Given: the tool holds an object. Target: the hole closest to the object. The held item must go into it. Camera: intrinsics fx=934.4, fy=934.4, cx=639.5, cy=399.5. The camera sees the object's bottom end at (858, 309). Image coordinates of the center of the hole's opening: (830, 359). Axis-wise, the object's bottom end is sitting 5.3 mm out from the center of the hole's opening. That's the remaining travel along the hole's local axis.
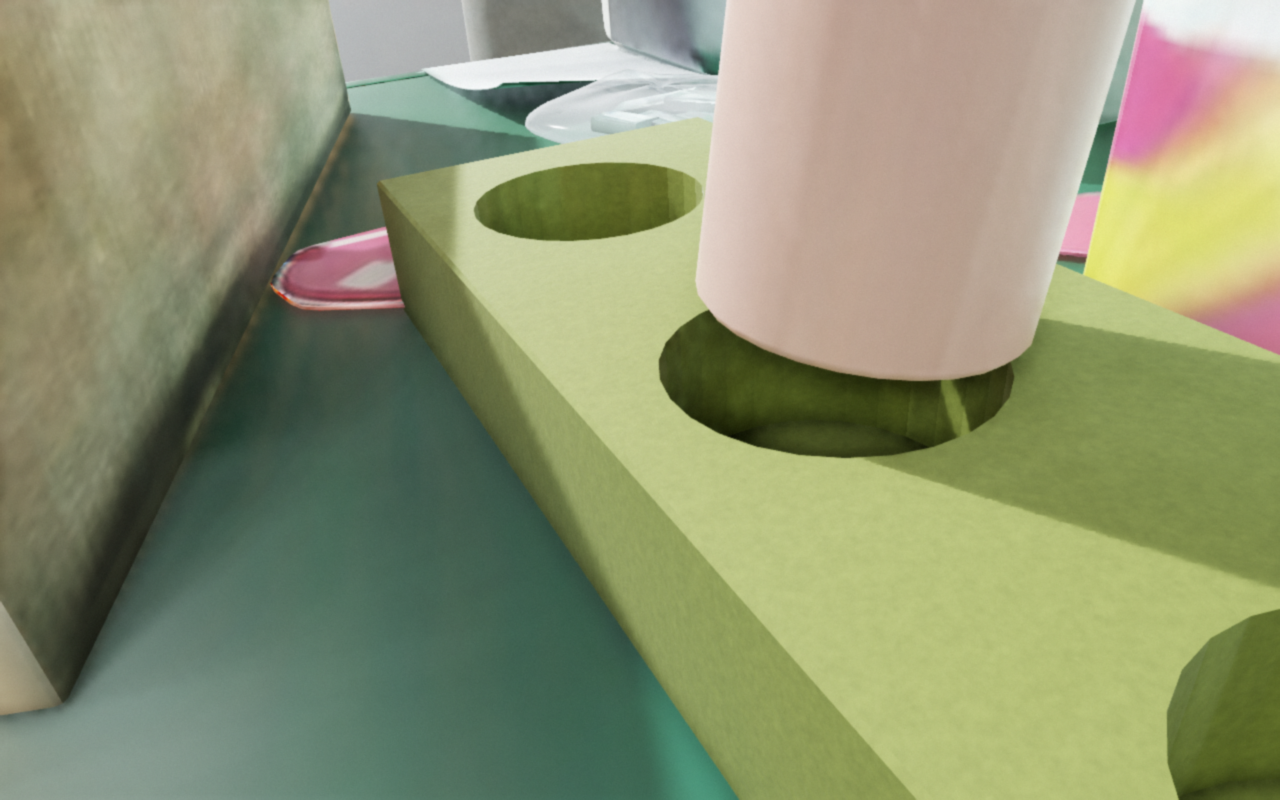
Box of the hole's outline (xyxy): [659, 287, 1011, 456]
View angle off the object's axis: 69°
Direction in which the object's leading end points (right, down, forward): [-0.08, 0.88, 0.47]
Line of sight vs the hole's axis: 61°
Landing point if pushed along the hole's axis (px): (855, 352)
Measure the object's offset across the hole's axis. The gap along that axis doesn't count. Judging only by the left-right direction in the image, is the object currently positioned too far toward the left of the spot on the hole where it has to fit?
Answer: No
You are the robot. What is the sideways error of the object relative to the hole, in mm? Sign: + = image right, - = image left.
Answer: +3 mm
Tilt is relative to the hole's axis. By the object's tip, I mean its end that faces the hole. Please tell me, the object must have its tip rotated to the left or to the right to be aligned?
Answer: To the right.
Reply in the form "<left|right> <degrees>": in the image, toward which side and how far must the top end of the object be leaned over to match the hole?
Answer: left 7
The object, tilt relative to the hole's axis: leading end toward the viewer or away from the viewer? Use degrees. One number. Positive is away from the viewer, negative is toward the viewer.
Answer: -4
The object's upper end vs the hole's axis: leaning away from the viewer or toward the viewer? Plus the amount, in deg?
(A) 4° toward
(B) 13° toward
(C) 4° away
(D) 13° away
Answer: C
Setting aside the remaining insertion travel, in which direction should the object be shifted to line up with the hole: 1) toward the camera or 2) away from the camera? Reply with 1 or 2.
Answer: 1
